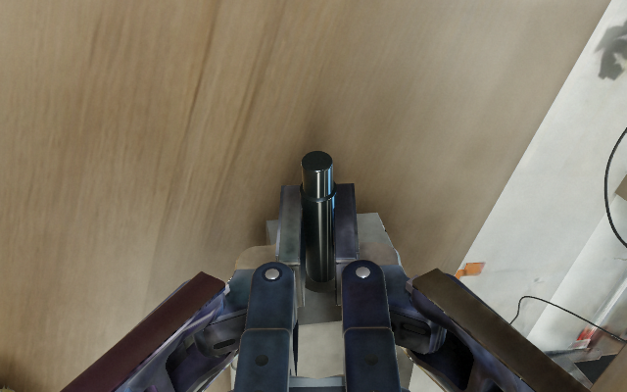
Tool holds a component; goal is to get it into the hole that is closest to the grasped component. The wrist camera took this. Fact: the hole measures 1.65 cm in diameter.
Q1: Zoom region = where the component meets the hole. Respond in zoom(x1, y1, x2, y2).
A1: zoom(240, 170, 390, 320)
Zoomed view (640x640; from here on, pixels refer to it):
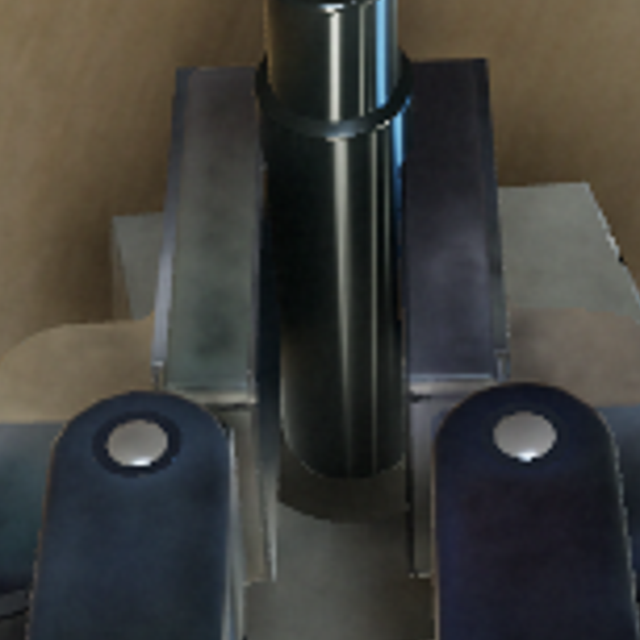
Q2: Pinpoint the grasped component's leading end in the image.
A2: (351, 425)
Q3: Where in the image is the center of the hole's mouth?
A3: (345, 457)
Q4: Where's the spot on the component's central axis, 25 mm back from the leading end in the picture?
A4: (342, 245)
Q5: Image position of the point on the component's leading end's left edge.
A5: (283, 423)
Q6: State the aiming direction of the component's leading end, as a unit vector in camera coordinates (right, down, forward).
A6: [0.04, 0.68, 0.73]
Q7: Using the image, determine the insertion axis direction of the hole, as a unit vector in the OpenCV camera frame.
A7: [-0.04, 0.83, 0.56]
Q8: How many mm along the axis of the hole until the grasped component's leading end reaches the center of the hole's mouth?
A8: 3 mm
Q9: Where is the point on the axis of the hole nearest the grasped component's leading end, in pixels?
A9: (346, 428)
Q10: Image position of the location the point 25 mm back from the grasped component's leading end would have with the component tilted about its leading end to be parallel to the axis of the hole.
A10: (365, 198)
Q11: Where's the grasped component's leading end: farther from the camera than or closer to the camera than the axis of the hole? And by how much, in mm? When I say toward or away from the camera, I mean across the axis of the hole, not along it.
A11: 0 mm
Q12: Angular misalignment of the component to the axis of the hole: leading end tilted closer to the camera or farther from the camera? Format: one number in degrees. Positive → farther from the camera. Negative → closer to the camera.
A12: 13.2
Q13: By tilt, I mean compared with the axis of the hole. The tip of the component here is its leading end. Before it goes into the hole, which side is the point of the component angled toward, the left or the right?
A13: It's angled toward the right.
